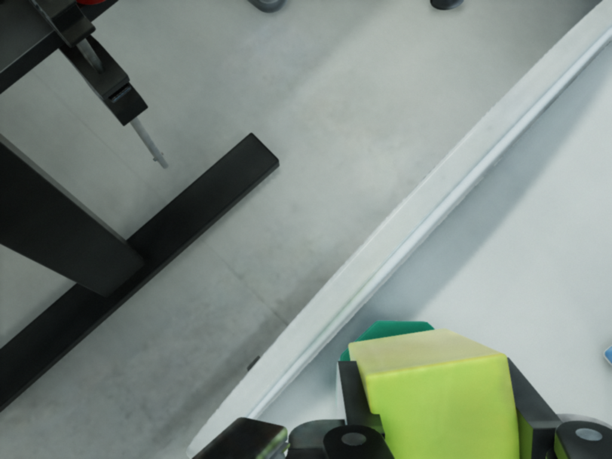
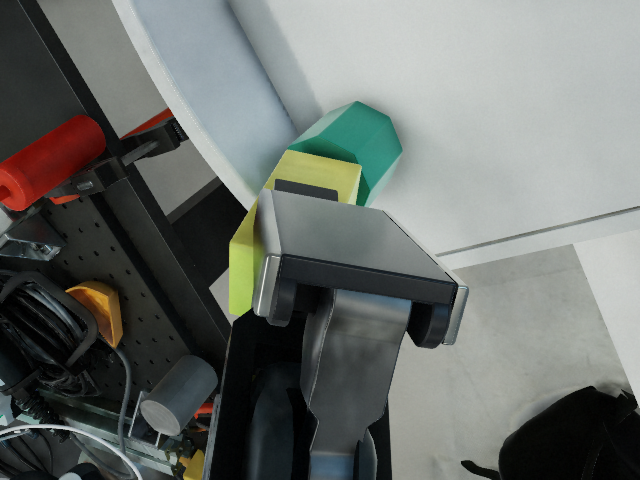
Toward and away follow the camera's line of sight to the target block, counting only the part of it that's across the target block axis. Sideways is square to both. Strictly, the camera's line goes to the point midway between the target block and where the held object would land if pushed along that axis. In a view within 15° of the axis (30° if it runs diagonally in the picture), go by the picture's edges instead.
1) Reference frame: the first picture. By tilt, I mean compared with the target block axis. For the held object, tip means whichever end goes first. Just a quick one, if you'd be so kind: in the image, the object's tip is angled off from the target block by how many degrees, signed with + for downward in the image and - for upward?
-11.3°
